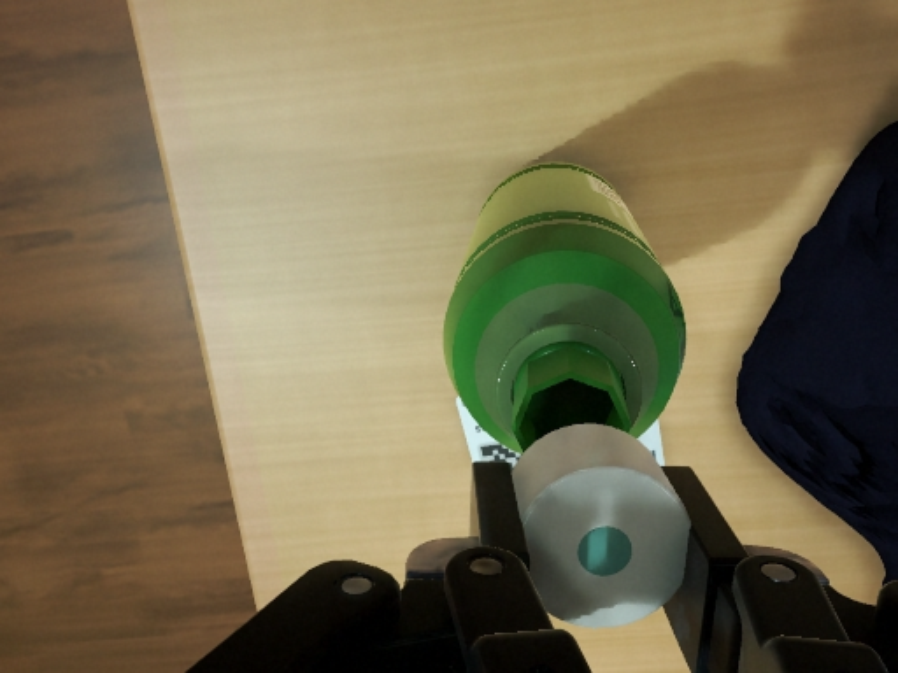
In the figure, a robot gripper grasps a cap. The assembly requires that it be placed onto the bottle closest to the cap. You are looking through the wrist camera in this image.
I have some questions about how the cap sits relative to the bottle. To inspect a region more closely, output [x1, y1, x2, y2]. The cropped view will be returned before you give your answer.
[410, 310, 710, 610]
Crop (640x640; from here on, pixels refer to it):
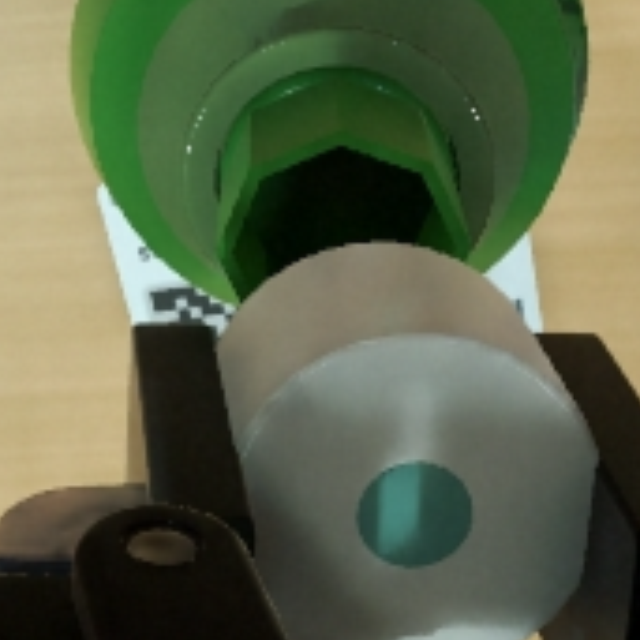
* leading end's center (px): (371, 398)
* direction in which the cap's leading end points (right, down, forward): [-0.02, -0.26, 0.96]
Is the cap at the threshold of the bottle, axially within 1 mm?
no
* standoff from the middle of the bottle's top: 21.2 mm
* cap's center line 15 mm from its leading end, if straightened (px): (381, 487)
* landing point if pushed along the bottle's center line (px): (359, 296)
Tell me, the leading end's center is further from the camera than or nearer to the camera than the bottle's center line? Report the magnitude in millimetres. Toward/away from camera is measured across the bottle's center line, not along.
further, 5.1 mm
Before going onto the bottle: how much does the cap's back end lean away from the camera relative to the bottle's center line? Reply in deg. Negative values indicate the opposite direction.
-2
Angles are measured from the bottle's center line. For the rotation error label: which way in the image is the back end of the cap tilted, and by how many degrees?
Right, 6°
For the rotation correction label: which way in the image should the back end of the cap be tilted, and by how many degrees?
Left, 6°
